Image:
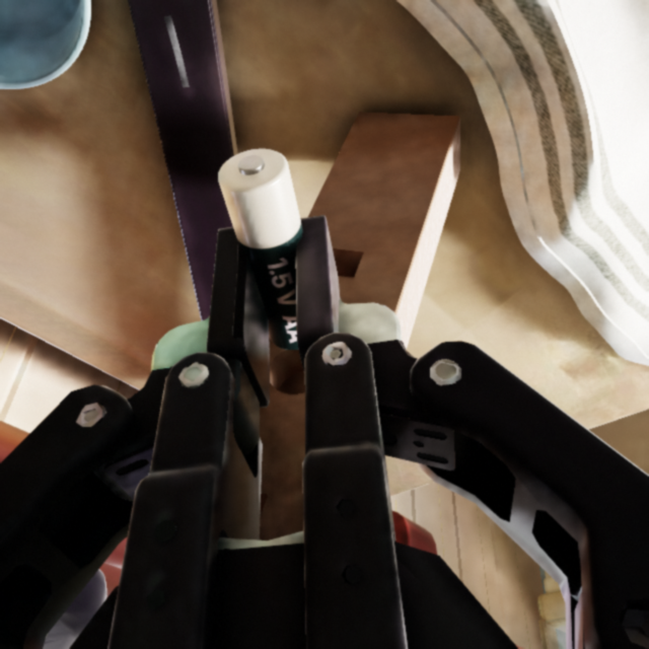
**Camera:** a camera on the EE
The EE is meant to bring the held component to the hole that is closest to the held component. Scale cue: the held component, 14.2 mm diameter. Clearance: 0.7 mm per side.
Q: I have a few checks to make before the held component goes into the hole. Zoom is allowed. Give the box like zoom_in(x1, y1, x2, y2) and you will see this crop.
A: zoom_in(180, 130, 460, 410)
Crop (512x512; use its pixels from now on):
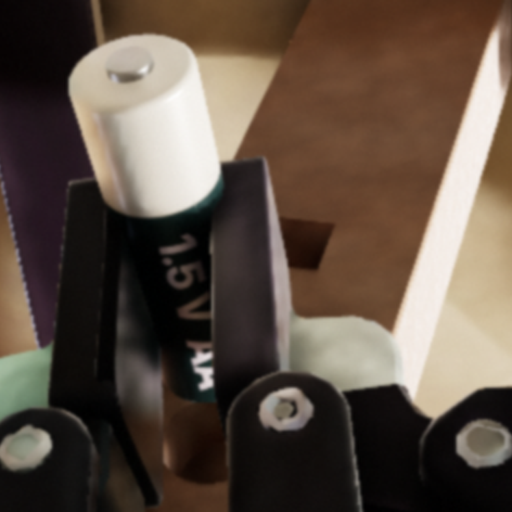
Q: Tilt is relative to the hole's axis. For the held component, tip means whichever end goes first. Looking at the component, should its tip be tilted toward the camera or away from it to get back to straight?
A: away
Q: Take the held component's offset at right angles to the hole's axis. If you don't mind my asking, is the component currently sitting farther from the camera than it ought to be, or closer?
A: farther
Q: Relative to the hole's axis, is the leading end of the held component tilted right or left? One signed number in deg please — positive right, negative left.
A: -1
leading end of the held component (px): (212, 368)
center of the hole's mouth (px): (212, 439)
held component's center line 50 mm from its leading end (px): (128, 61)
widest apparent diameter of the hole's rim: 108 px
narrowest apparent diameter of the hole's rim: 85 px
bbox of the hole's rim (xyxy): [160, 396, 266, 483]
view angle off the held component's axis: 43°
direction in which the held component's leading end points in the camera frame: [0.15, 0.67, 0.73]
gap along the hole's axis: 12 mm
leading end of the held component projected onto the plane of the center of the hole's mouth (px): (228, 421)
